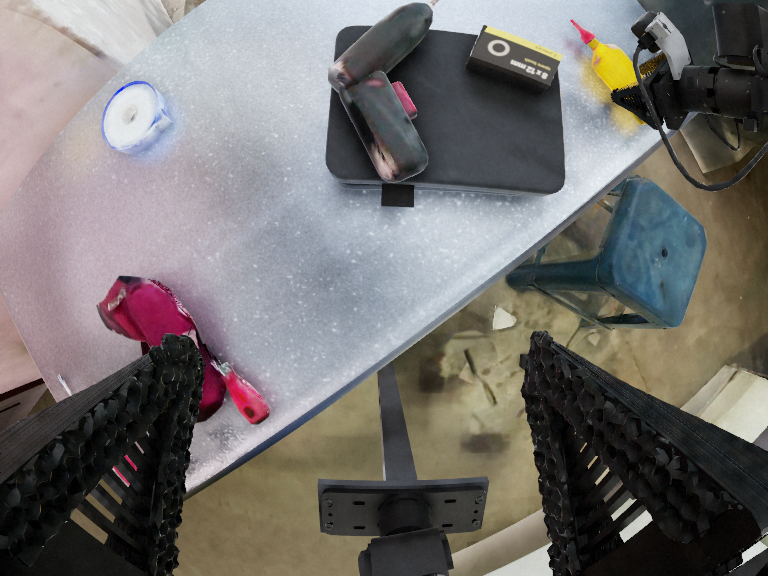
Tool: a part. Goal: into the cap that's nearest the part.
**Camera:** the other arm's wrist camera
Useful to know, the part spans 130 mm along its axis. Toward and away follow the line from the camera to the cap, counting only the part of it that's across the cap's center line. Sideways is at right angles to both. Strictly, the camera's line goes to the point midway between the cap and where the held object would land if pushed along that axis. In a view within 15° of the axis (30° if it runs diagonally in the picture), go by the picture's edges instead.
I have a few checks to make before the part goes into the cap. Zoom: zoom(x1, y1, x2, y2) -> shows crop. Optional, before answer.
zoom(540, 0, 640, 100)
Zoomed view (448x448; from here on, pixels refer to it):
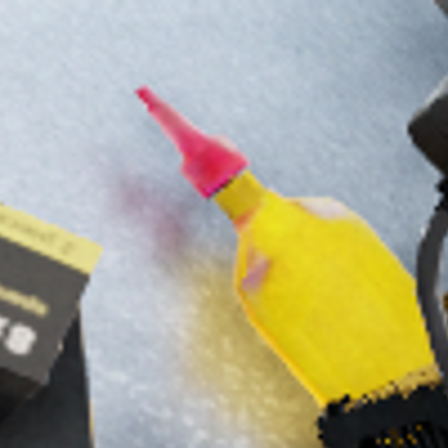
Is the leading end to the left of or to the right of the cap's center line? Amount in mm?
0.2 mm left
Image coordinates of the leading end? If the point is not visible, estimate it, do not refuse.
(229, 184)
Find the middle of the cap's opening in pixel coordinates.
(227, 180)
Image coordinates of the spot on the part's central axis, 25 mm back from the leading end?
(286, 247)
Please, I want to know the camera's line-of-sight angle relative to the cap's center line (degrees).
87
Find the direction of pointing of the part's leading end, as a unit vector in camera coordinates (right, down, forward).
[-0.70, -0.71, -0.12]
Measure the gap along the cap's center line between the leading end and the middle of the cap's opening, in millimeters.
1.4
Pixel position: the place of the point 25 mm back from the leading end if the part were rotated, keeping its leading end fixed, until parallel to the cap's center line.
(284, 248)
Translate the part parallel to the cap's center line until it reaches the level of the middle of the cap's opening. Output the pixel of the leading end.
(226, 180)
